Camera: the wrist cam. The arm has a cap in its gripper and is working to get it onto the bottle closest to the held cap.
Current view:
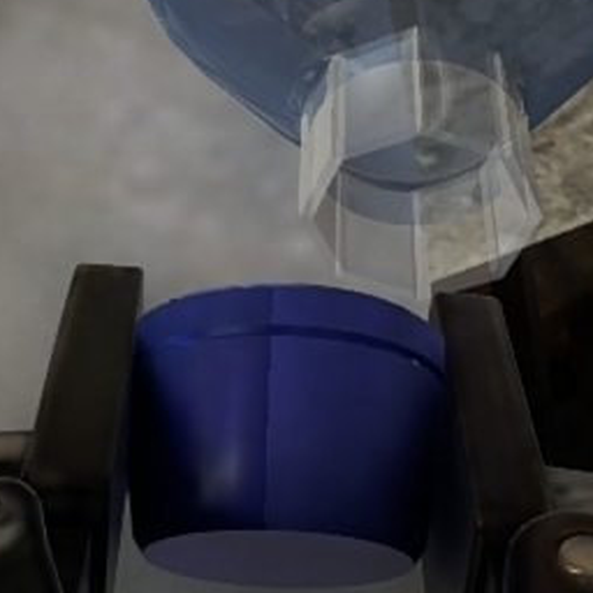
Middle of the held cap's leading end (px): (288, 338)
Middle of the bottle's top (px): (420, 218)
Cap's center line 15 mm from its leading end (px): (281, 489)
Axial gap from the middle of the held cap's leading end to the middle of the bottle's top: 14.5 mm
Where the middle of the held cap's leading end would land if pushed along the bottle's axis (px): (293, 236)

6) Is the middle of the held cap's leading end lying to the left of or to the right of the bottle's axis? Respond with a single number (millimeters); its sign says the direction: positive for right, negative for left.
-13.9

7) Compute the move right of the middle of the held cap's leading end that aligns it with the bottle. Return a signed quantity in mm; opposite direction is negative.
13.9

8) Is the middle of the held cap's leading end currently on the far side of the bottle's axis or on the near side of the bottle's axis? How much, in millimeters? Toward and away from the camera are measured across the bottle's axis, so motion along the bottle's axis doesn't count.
Far side, 2.7 mm

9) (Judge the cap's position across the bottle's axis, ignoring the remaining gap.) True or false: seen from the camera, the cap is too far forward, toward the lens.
False

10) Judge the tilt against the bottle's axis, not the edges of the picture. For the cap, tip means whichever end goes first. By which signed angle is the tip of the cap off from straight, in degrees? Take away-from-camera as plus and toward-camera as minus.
-20°

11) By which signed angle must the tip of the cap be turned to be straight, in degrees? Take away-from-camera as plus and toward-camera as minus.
+20°

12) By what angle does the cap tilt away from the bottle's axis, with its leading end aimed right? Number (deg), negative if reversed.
1
